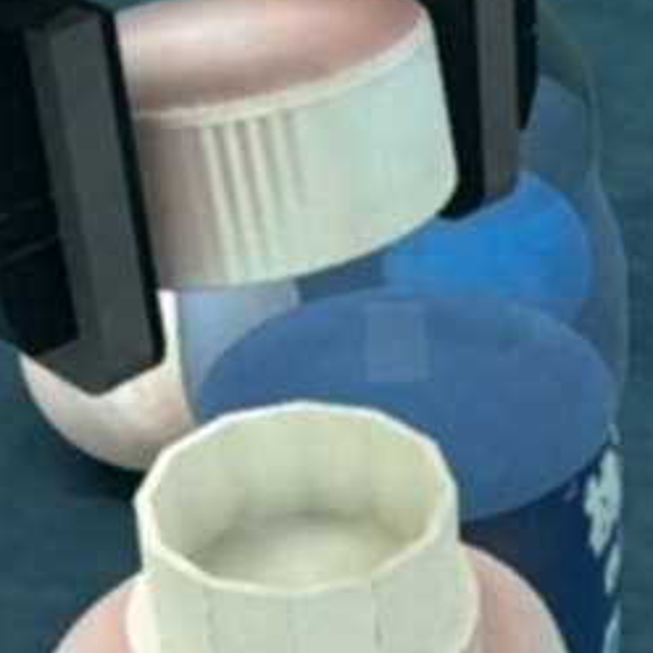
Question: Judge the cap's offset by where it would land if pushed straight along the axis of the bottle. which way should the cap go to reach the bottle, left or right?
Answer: right
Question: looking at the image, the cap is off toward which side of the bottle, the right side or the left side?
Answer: the left side
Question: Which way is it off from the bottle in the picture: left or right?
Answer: Left
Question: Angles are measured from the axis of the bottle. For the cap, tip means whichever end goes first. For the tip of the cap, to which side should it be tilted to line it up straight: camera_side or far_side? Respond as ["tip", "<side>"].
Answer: ["tip", "far_side"]
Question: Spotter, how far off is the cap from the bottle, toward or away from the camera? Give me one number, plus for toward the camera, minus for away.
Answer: -3 mm
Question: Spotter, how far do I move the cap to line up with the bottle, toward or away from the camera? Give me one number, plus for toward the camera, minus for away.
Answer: +3 mm
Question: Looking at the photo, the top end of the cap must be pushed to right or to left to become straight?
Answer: right
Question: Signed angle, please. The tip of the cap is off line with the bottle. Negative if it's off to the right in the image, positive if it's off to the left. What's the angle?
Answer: -6°
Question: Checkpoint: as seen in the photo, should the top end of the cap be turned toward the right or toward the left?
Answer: right
